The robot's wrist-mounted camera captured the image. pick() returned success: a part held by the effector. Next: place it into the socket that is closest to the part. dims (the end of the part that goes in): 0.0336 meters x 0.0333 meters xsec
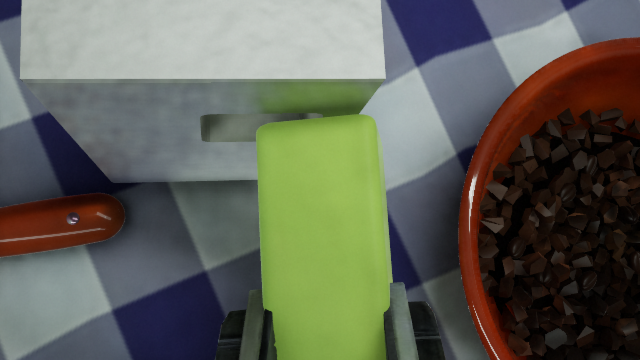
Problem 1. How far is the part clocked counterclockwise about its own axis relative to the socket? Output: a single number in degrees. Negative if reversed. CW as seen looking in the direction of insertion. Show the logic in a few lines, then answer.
Across its leading end, its midline runs from (267, 135) to (377, 125)
Matched to the socket, that would run from (266, 131) to (376, 129)
So it's rolled about 17° counterclockwise
Final answer: 17
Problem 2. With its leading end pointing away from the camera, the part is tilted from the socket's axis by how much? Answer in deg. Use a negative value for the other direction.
1
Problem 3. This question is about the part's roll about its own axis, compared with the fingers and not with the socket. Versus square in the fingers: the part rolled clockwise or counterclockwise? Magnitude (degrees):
Counterclockwise, 6°
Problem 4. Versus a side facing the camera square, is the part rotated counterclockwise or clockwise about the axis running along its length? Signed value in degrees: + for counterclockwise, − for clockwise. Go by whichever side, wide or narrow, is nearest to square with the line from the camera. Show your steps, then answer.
Across its leading end, its midline runs from (267, 135) to (377, 125)
Square to the camera, that would run from (266, 133) to (377, 127)
So it's rolled about 8° counterclockwise
Final answer: 8
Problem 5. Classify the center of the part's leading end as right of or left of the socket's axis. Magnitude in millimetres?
Right, 18.5 mm
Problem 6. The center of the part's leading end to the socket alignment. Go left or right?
Left
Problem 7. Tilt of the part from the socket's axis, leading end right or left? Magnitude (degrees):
0°
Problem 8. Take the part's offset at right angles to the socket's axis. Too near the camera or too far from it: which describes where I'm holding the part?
Too near the camera.
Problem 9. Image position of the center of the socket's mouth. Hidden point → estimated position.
(259, 128)
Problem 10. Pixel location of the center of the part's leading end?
(321, 130)
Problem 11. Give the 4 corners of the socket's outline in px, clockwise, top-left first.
(199, 114), (324, 113), (309, 140), (201, 142)
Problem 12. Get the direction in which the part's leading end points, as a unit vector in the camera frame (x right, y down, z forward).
[-0.06, -0.98, 0.18]
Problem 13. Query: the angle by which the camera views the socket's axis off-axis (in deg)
76°
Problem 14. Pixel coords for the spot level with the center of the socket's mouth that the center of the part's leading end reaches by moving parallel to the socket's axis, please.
(321, 123)
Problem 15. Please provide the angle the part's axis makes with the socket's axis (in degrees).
1°
